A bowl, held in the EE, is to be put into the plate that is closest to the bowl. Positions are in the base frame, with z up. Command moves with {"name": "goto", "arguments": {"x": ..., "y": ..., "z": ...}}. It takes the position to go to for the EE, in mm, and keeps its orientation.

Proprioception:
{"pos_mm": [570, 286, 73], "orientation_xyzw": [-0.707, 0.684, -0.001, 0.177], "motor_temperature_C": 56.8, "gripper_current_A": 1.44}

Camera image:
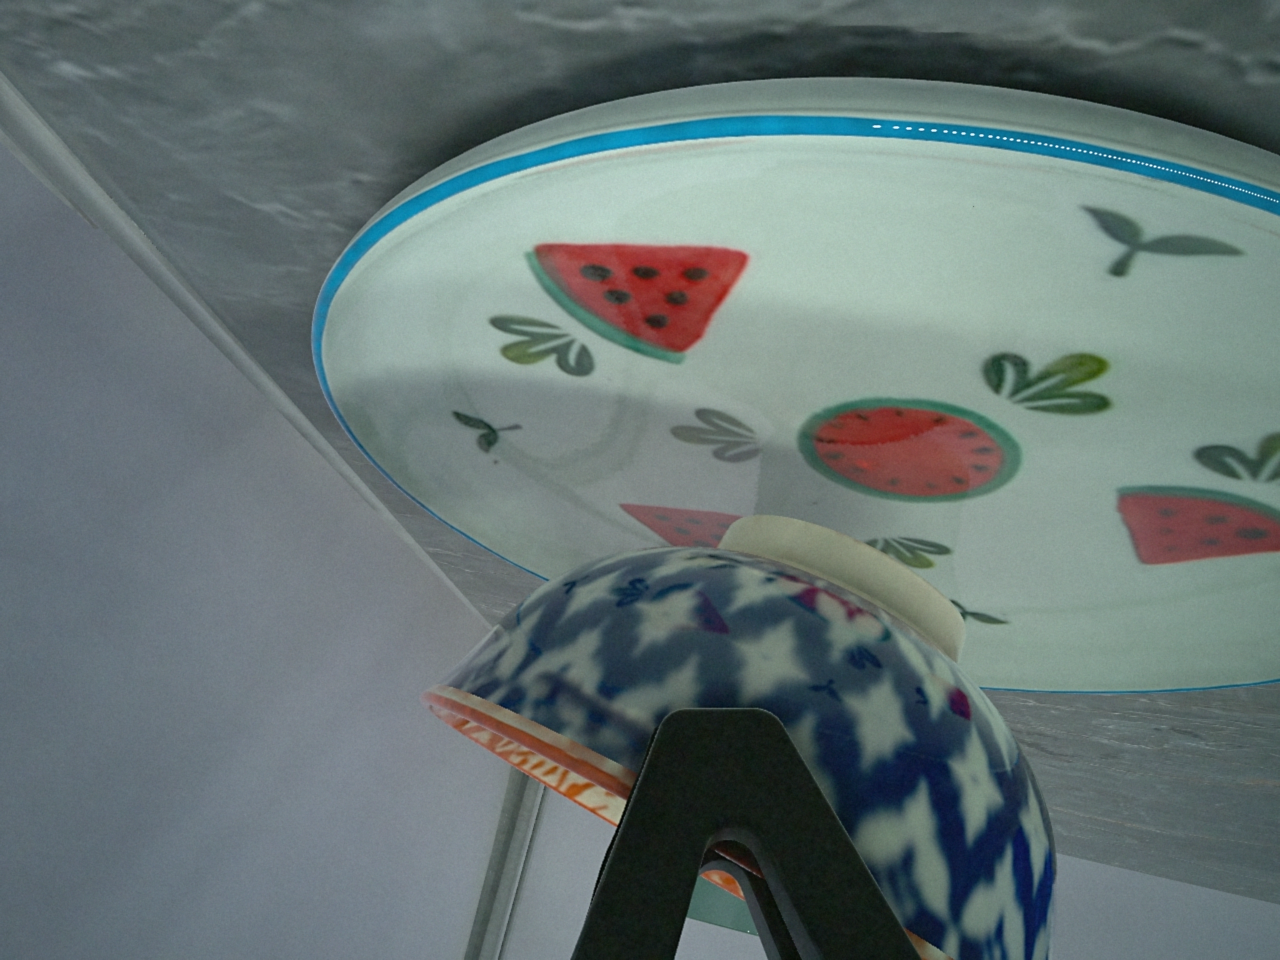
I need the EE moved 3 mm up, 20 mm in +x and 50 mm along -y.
{"name": "goto", "arguments": {"x": 590, "y": 236, "z": 76}}
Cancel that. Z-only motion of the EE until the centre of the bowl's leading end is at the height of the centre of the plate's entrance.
{"name": "goto", "arguments": {"x": 570, "y": 286, "z": 66}}
